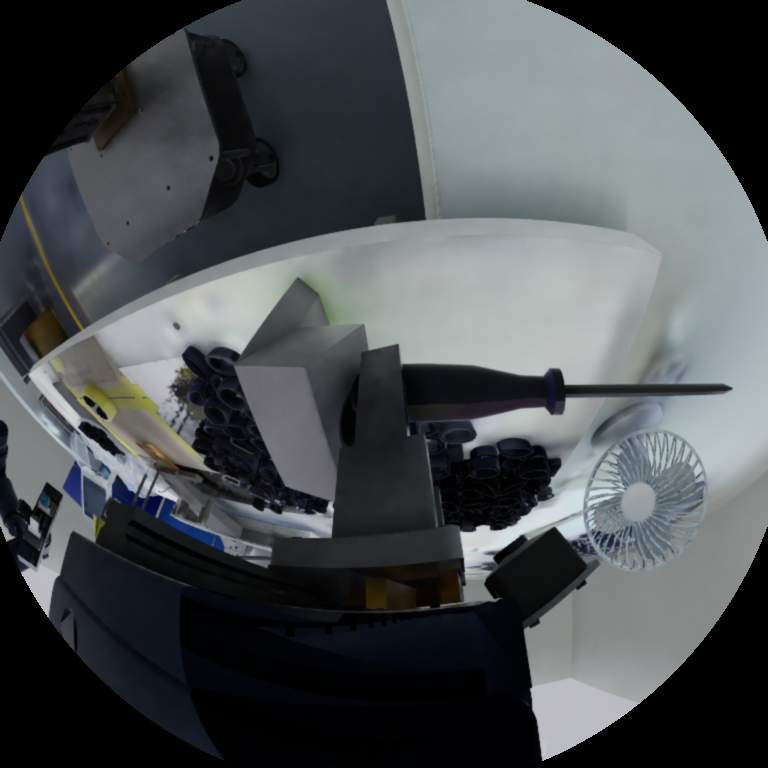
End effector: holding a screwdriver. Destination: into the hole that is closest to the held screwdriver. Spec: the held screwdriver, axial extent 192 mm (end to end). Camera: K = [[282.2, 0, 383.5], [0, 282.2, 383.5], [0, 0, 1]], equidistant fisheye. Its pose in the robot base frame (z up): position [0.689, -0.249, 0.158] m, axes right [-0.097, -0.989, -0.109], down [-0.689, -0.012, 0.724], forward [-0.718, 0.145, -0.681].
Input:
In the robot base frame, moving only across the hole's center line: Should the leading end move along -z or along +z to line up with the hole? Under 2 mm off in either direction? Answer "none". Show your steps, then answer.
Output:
Move toward the bottom of the picture ≈ 12.4 mm, along [-0.61, 0.07, 0.79]
Move to the far side ≈ 1.5 mm, along [-0.78, -0.24, -0.58]
z: 12.4 × 0.79 + 1.5 × -0.58 = 8.9 mm
Answer: +z
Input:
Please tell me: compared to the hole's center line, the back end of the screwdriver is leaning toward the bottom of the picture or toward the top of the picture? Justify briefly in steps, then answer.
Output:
Leading end at [361, 393]
50 mm back along its center line: [467, 393]
If it were straight, that would be at [467, 400]
The difference has a component of 7.1 px toward the top of the picture
At about 2.38 px/mm, that's 7.1 / 2.38 = 3.0 mm
Its back end leans asin(3.0 / 50) = 3° that way, so its leading end points toward the bottom of the picture
Answer: up
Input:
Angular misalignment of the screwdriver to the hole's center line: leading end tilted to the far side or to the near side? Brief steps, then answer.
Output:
If it were straight, the screwdriver would be seen about 63° from end-on
It's seen about 62° from end-on
Its back end leans 63 - 62 = 1° to the near side, so its leading end points to the far side
Answer: far side
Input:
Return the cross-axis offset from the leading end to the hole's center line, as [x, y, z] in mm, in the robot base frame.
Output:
[-8.7, 0.5, 8.9]
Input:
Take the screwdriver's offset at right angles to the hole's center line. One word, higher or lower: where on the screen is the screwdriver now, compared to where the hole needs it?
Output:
higher
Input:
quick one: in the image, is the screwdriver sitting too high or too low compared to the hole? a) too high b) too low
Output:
a
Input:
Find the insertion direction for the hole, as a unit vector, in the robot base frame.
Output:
[-0.15, 0.97, -0.20]
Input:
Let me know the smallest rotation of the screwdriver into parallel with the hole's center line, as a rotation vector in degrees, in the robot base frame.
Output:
[-2, -1, -3]
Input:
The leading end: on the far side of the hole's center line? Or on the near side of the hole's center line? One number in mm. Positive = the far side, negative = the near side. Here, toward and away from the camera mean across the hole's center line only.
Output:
-1.5
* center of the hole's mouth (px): [357, 418]
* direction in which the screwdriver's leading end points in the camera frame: [-0.92, 0.01, 0.40]
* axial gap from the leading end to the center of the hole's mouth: 1.3 mm
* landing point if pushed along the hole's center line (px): [358, 393]
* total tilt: 4°
